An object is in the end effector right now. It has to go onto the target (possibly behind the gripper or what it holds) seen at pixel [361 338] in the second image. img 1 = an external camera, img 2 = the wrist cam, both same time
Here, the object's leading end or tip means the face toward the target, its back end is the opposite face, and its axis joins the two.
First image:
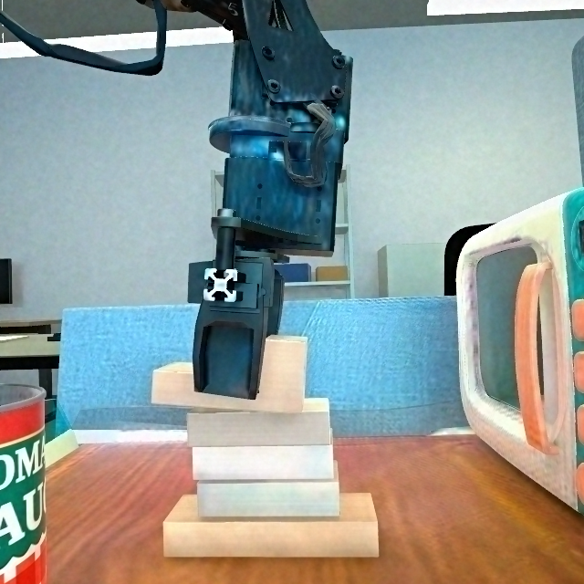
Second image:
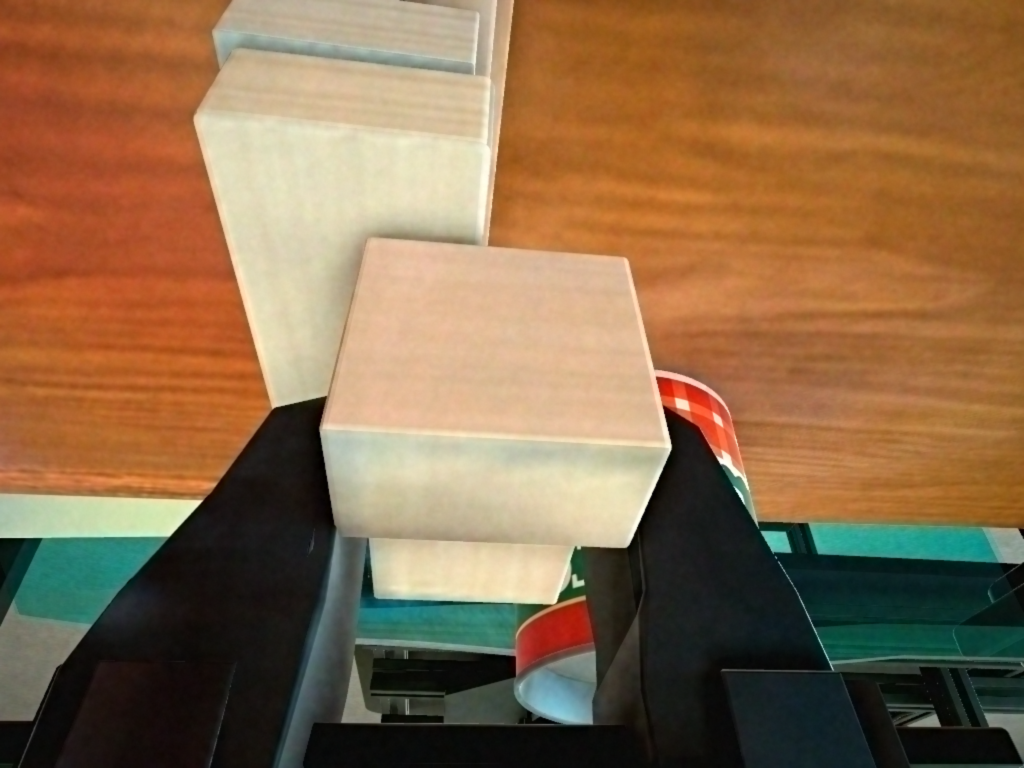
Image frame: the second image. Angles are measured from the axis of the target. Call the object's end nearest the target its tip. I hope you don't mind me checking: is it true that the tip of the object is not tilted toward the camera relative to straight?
Yes
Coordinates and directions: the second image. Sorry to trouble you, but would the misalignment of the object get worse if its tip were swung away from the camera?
Yes
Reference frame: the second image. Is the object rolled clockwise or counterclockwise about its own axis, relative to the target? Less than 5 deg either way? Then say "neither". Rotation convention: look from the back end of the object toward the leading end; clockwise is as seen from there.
neither
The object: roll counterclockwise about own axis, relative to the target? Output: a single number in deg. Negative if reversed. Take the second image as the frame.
0.5
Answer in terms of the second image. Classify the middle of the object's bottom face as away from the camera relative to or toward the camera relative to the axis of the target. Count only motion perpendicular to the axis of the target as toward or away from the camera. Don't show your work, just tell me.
Away
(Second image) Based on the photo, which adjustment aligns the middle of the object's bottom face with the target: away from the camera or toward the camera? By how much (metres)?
Toward, 0.009 m
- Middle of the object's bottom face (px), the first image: (232, 401)
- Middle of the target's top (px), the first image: (261, 404)
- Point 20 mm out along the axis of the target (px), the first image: (260, 360)
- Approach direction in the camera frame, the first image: [0.03, 1.00, -0.02]
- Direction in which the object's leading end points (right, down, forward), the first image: [-0.06, 1.00, -0.02]
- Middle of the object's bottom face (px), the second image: (480, 419)
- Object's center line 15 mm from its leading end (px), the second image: (478, 507)
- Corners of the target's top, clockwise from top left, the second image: (182, 110), (496, 141), (462, 467), (280, 456)
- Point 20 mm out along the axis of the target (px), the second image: (337, 465)
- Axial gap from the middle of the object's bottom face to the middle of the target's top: 0.005 m
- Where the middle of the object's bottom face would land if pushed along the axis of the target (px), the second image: (481, 393)
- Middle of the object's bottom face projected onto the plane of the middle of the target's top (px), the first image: (232, 413)
